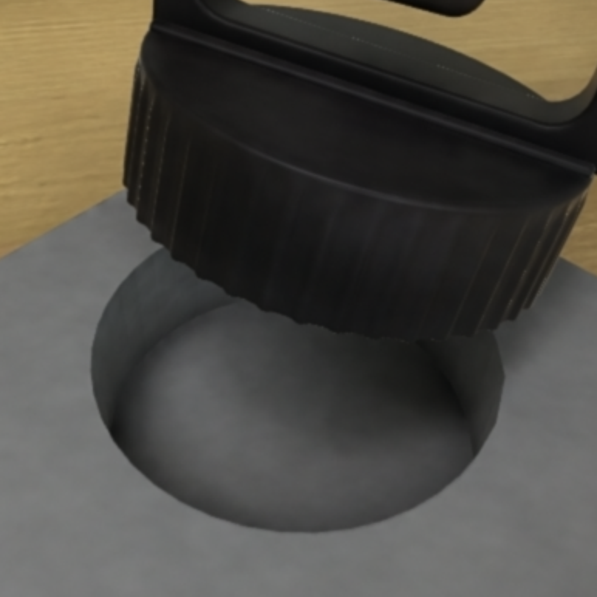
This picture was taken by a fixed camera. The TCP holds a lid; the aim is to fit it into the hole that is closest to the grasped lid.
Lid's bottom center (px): (339, 205)
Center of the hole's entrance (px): (300, 344)
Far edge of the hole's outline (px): (315, 213)
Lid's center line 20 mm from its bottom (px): (373, 89)
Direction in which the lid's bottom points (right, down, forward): [-0.23, 0.79, 0.57]
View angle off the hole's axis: 40 degrees
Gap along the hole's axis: 24 mm
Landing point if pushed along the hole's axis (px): (327, 304)
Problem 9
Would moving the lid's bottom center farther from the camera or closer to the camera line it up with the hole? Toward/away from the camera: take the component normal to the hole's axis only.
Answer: Closer
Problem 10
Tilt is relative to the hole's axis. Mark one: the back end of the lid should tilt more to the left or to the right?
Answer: left
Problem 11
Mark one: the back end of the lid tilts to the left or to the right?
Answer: right
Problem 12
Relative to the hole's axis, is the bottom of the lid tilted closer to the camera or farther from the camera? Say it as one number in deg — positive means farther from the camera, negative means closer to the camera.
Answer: -11
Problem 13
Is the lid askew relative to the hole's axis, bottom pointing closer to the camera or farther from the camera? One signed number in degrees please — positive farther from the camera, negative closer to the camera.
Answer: -11
